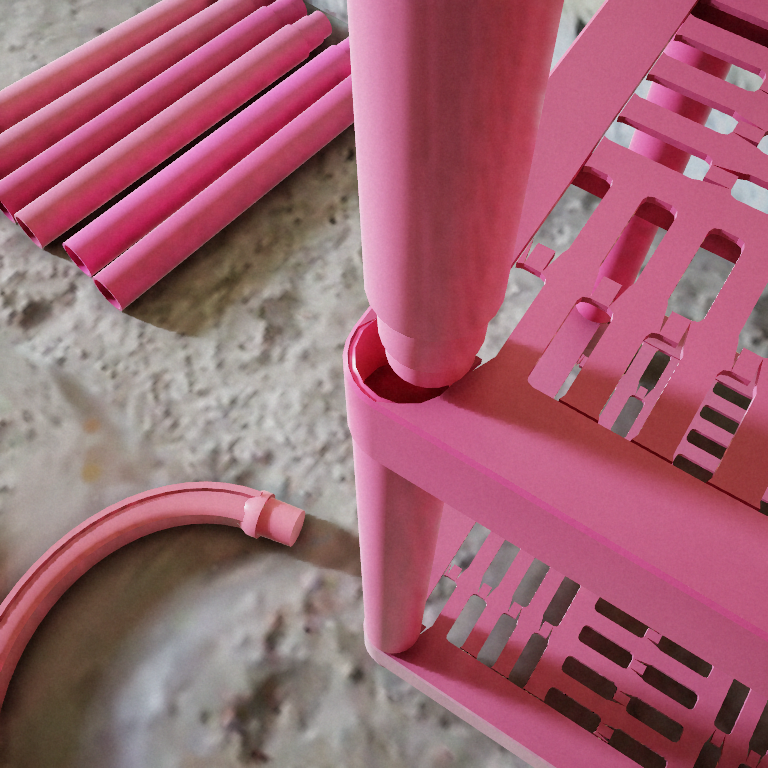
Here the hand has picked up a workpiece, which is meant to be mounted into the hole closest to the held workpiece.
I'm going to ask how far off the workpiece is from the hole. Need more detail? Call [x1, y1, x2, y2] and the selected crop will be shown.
[260, 170, 580, 490]
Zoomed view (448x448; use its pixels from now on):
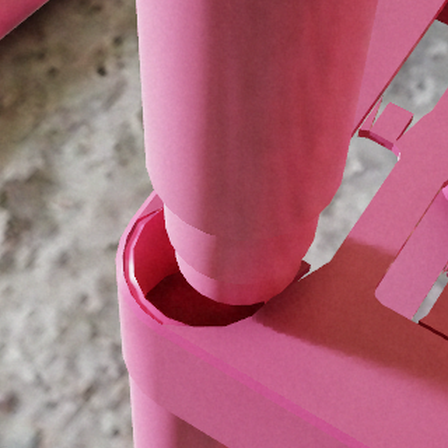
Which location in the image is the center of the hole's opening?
[207, 260]
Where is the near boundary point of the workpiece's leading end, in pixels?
[234, 305]
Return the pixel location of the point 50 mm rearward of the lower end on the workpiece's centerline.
[254, 22]
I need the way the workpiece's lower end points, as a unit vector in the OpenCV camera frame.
[0.01, 0.44, 0.90]
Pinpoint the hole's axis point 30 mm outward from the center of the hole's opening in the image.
[214, 142]
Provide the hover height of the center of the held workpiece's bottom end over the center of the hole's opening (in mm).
3 mm
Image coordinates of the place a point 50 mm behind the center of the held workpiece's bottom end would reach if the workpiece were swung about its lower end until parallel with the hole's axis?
[262, 18]
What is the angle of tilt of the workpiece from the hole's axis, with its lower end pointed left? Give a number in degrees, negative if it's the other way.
-0.9
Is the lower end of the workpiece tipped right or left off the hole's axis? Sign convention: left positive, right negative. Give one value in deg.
-0.9
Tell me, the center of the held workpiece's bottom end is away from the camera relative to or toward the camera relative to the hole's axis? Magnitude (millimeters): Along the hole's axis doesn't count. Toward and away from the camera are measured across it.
away, 1 mm
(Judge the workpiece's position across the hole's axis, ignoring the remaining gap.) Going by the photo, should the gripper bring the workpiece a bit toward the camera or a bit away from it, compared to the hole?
A bit toward the camera, 1 mm.
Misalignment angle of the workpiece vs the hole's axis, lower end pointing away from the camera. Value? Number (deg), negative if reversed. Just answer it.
0.7
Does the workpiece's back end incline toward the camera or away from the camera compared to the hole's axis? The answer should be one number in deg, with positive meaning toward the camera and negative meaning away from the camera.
0.7
